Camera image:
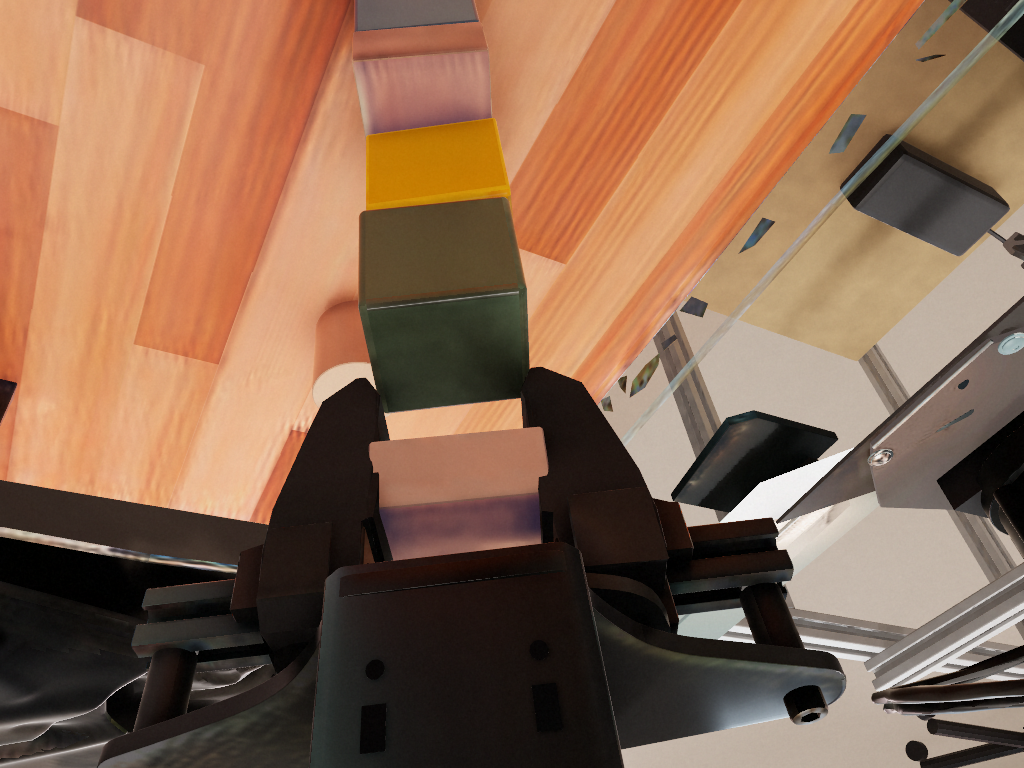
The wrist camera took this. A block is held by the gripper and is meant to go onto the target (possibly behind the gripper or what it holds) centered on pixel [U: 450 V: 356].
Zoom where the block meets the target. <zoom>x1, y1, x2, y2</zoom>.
<zoom>150, 160, 610, 620</zoom>
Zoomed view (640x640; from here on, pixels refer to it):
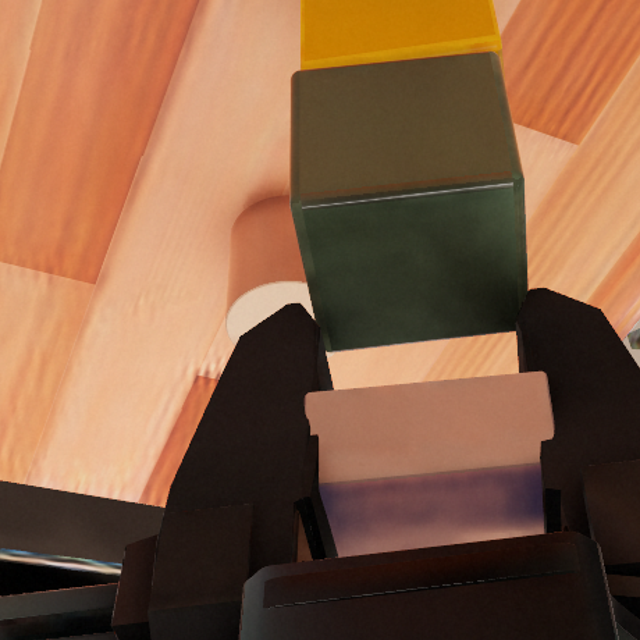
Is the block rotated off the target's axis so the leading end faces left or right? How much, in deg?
right, 1°
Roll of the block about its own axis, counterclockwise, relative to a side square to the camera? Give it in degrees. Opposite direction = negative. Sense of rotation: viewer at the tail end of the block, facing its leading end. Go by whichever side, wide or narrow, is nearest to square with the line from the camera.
1
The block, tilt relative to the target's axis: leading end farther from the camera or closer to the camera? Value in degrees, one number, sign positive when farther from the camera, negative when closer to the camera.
1
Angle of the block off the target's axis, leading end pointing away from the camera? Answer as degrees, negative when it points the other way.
1
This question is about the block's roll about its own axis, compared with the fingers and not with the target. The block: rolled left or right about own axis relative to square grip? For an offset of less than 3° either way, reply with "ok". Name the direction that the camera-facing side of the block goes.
ok
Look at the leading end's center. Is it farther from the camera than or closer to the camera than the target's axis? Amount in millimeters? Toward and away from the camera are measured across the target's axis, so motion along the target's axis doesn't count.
farther, 14.2 mm
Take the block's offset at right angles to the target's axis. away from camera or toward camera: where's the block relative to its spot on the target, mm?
away from camera, 14.2 mm
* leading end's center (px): [433, 450]
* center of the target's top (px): [418, 273]
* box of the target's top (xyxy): [287, 177, 530, 358]
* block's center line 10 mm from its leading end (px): [437, 513]
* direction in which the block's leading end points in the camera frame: [-0.10, -0.71, 0.69]
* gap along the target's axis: 18.8 mm
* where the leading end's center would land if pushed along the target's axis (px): [422, 344]
